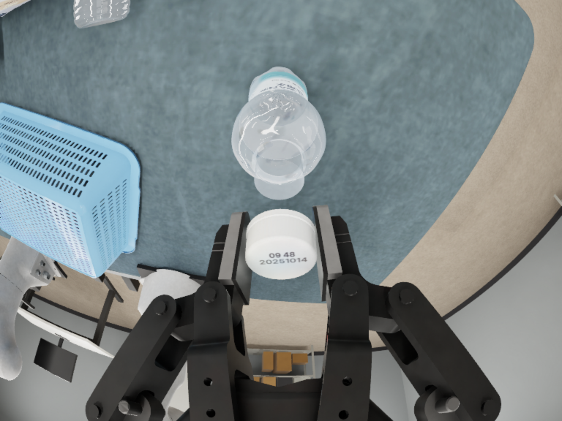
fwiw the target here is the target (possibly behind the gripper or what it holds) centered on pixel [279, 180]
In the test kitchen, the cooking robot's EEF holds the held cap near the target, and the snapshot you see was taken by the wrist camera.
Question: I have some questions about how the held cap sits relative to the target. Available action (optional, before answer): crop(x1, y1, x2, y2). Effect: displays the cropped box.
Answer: crop(180, 110, 360, 290)
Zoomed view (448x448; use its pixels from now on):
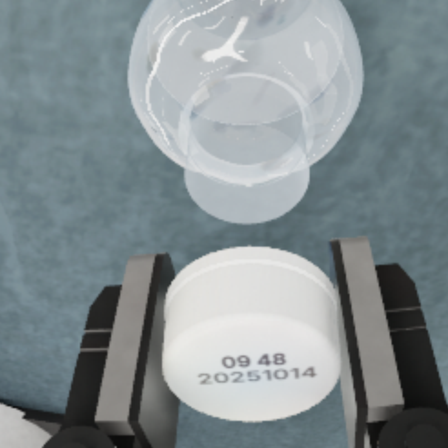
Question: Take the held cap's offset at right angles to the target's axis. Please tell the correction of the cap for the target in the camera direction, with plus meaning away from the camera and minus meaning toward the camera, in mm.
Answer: -9.3 mm
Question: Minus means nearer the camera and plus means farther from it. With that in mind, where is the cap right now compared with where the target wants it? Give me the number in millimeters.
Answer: +9.3 mm
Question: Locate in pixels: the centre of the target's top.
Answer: [247, 177]
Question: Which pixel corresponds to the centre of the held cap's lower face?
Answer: [251, 309]
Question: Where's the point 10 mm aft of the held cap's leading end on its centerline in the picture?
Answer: [251, 354]
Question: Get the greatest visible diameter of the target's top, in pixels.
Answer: 125 px
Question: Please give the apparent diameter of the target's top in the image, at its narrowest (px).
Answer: 100 px
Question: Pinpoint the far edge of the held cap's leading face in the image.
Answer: [252, 361]
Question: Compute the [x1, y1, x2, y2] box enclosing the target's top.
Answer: [184, 123, 309, 223]
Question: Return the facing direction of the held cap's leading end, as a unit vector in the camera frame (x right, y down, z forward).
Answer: [0.00, -0.67, 0.74]
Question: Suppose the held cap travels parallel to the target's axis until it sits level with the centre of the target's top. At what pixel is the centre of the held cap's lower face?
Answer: [249, 212]
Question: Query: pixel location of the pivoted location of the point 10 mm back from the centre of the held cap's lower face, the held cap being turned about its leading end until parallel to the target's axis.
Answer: [252, 355]
